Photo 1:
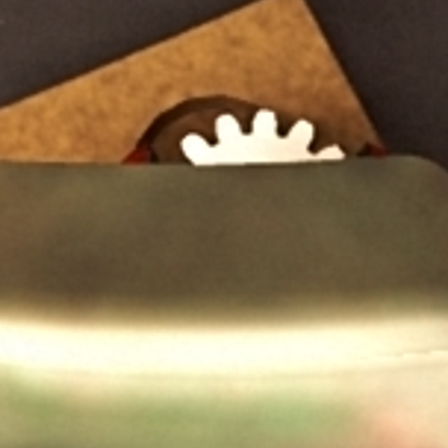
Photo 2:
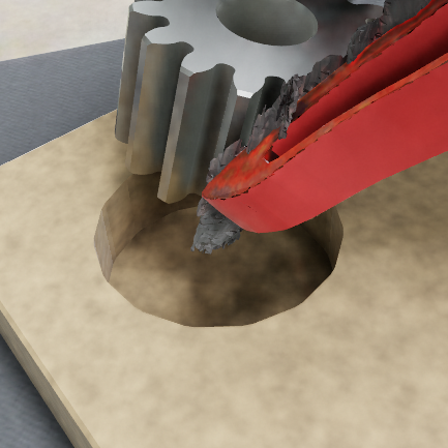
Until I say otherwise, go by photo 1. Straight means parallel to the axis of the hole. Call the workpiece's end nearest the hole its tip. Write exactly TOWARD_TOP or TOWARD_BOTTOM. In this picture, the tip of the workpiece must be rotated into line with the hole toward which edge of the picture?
TOWARD_BOTTOM

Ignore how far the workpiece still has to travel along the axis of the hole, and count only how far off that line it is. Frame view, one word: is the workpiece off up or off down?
down

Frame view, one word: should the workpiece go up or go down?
up

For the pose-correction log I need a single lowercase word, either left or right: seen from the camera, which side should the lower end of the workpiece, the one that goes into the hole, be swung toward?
left

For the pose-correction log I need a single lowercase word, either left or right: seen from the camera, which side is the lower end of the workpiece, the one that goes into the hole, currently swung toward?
right

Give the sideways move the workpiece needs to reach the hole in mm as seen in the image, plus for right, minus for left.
-11.3 mm
